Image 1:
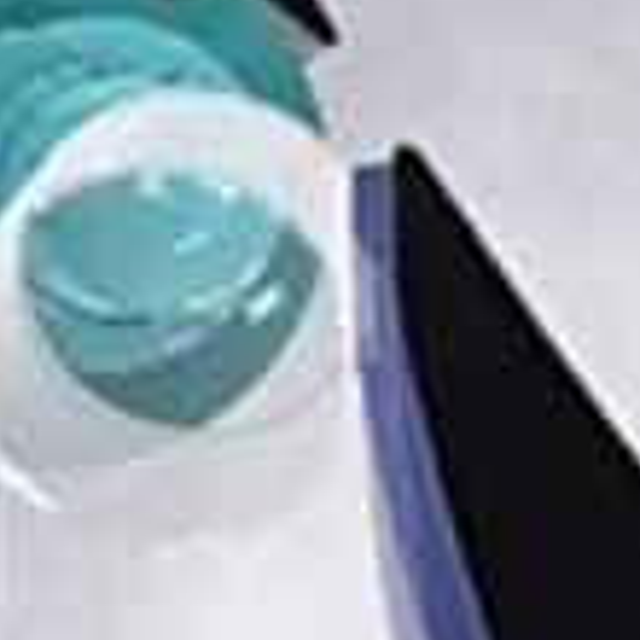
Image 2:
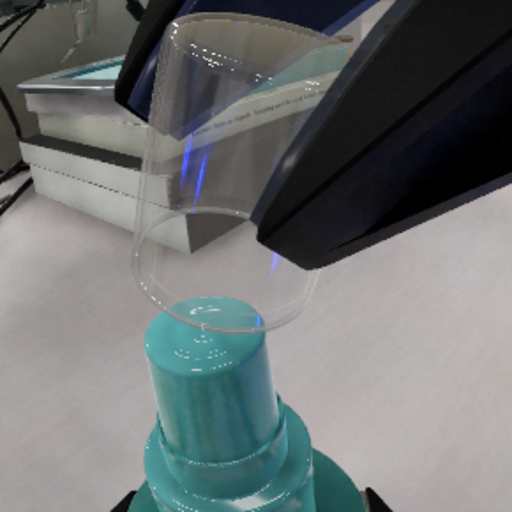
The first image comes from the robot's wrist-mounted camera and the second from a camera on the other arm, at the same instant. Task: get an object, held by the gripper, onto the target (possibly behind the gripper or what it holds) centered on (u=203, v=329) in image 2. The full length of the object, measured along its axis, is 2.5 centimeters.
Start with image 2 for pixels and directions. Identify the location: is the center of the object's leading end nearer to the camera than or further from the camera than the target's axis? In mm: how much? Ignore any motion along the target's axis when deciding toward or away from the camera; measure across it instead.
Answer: 1.6 mm further
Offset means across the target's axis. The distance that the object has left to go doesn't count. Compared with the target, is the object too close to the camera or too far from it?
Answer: Too far
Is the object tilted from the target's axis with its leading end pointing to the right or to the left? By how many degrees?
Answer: 14° left
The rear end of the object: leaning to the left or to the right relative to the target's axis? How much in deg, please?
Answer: 14° right
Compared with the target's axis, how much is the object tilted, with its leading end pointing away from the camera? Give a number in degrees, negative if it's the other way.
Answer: 11
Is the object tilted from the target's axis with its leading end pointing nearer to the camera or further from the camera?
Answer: Further
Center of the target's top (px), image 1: (169, 200)
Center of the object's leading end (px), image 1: (195, 267)
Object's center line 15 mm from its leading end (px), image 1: (171, 322)
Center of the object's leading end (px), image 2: (224, 264)
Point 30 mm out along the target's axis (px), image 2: (170, 62)
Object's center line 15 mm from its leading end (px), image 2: (252, 144)
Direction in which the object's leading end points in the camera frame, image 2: [-0.25, 0.73, 0.64]
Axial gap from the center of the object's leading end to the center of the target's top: 7.4 mm
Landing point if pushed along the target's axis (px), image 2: (229, 317)
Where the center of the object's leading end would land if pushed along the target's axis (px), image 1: (169, 261)
